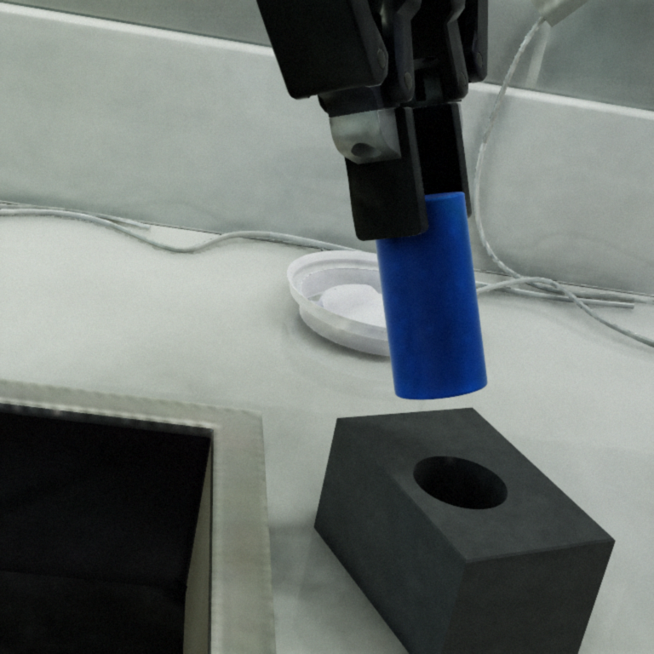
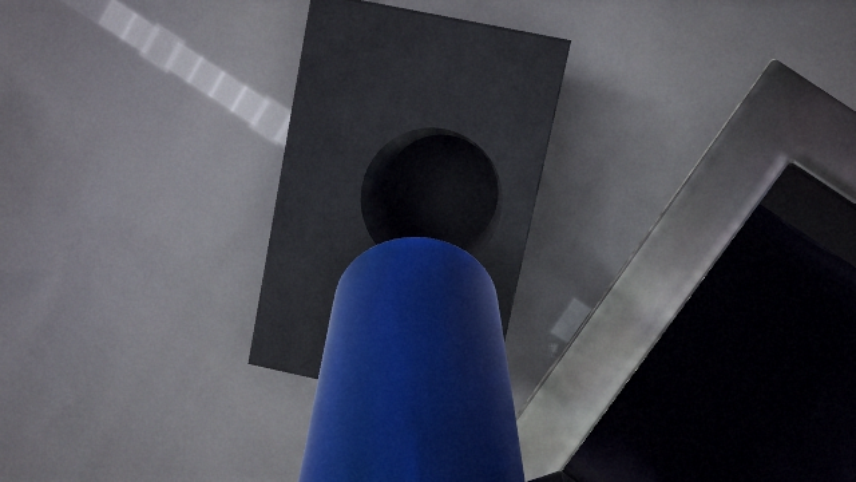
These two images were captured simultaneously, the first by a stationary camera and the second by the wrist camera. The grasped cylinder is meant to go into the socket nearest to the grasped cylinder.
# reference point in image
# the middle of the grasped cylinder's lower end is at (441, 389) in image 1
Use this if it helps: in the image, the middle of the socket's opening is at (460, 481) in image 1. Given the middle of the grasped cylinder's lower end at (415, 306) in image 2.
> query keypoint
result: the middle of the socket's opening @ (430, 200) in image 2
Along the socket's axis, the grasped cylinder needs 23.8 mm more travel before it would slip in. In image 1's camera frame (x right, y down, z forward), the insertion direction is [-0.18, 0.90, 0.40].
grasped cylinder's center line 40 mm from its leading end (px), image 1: (425, 264)
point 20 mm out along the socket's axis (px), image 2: (423, 206)
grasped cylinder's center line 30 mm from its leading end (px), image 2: (413, 429)
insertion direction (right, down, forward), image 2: [0.08, -0.11, 0.99]
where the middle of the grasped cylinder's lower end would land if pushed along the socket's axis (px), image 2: (426, 283)
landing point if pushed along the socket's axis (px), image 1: (425, 453)
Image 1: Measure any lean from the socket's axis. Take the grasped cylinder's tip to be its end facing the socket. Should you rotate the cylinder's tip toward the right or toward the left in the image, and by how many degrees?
Toward the left, 21°
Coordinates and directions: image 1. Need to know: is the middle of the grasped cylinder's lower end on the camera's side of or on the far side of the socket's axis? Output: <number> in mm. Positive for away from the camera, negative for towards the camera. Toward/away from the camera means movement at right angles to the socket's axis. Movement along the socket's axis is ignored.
+12.3
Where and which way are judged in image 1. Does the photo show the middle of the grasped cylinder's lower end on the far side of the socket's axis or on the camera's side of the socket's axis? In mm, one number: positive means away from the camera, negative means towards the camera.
+12.3
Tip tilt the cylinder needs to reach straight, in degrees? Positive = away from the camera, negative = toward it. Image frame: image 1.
+13°
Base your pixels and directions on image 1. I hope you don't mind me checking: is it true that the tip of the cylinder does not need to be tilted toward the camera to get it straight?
Yes
